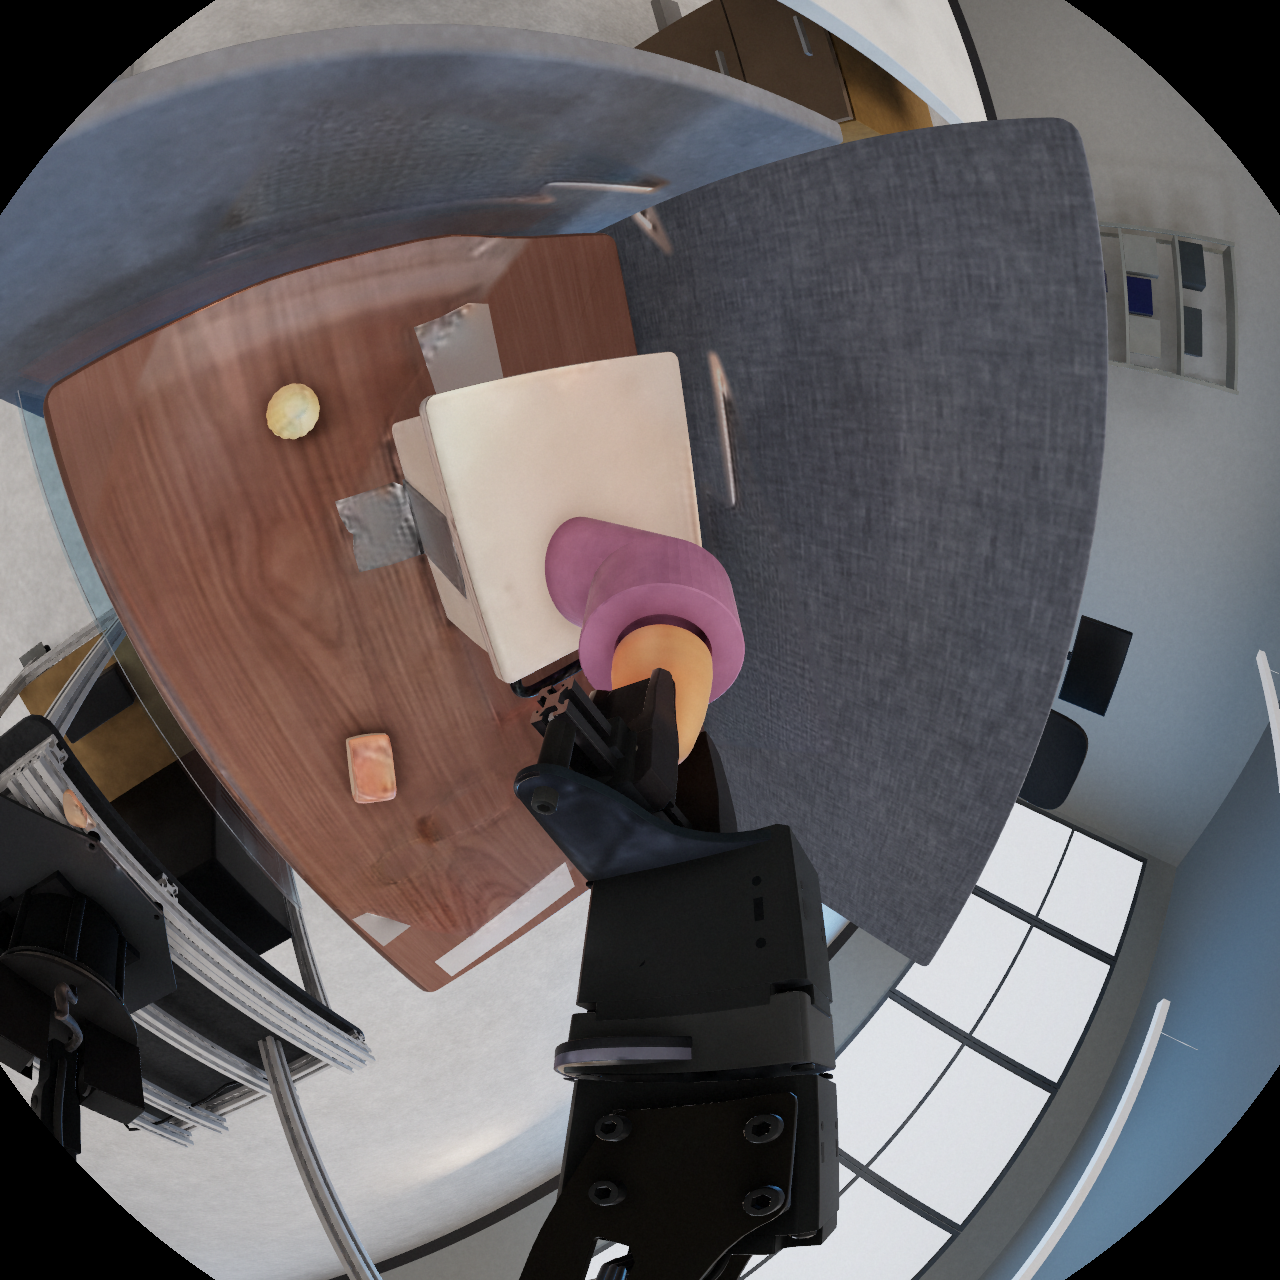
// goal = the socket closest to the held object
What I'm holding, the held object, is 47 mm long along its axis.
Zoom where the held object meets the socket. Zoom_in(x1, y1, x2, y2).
zoom_in(590, 580, 780, 770)
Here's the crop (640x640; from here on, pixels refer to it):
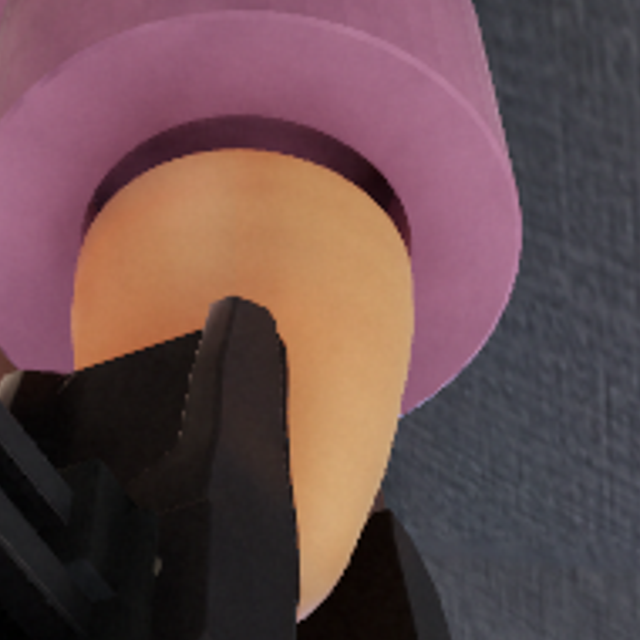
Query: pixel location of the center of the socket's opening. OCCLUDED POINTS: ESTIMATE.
(241, 258)
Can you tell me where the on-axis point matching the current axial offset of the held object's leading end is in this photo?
(242, 302)
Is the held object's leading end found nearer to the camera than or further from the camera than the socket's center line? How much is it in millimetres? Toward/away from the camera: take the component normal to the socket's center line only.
Nearer, 2.3 mm
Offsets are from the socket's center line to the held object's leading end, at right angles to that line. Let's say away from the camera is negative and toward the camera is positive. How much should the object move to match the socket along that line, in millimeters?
-2.3 mm
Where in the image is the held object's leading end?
(240, 285)
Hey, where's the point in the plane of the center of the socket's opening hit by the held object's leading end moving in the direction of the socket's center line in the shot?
(239, 241)
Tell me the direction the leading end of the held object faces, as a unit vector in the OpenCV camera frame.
[0.04, -0.59, 0.81]
